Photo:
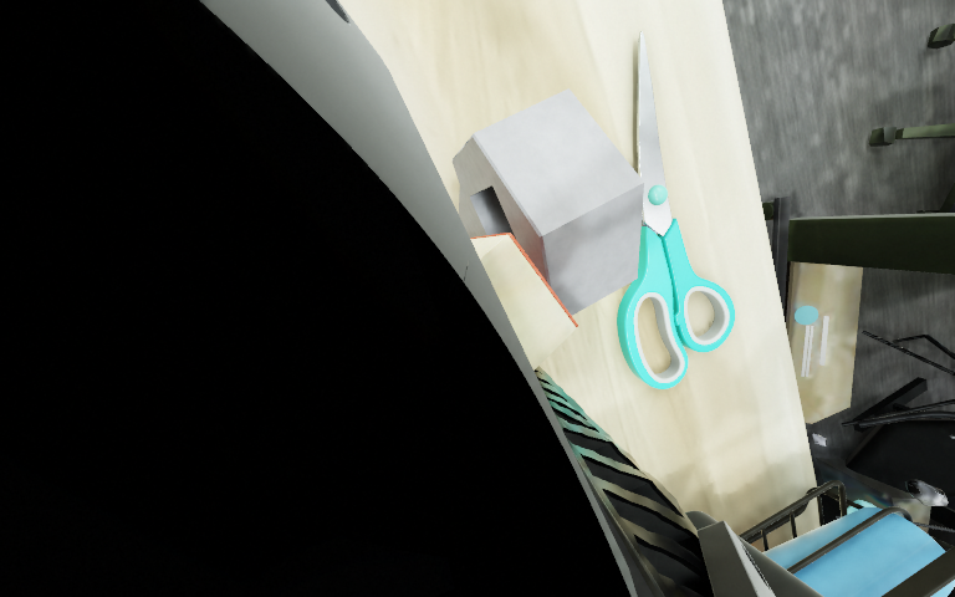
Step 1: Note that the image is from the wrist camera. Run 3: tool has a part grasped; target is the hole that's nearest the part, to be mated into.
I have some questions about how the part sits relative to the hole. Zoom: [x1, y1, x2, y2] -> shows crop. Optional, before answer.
[340, 140, 730, 530]
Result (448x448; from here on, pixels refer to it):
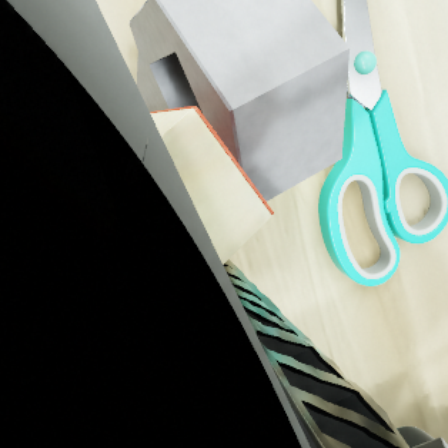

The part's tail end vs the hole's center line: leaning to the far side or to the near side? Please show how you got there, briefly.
Leading end at (207, 157)
10 mm back along its center line: (176, 186)
If it were straight, that would be at (170, 177)
The difference has a component of 0.4 px to the near side
At about 0.77 px/mm, that's 0.4 / 0.77 = 0.5 mm
Its tail end leans asin(0.5 / 10) = 3° that way, so its leading end points to the far side
Answer: Near side

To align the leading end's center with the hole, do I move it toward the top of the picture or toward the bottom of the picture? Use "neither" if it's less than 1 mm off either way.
Up

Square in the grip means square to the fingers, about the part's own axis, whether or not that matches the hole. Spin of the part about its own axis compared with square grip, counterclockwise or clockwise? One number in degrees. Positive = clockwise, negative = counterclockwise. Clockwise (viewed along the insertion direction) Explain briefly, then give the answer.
Across its leading end, its midline runs from (170, 108) to (241, 202)
Square in the fingers, that would run from (170, 108) to (241, 202)
So it's rolled about 0°
Answer: 0

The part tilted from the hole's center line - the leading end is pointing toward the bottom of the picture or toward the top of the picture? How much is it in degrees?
14 degrees up

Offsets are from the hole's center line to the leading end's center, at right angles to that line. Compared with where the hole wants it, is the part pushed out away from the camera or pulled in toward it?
Pulled in

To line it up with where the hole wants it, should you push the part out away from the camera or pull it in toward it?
Push out
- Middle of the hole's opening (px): (183, 110)
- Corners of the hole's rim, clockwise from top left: (148, 64), (175, 51), (225, 164), (189, 152)
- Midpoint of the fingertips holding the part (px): (173, 186)
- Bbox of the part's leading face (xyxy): [151, 105, 275, 214]
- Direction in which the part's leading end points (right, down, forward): [0.73, -0.66, 0.16]
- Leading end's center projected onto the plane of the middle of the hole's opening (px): (229, 145)
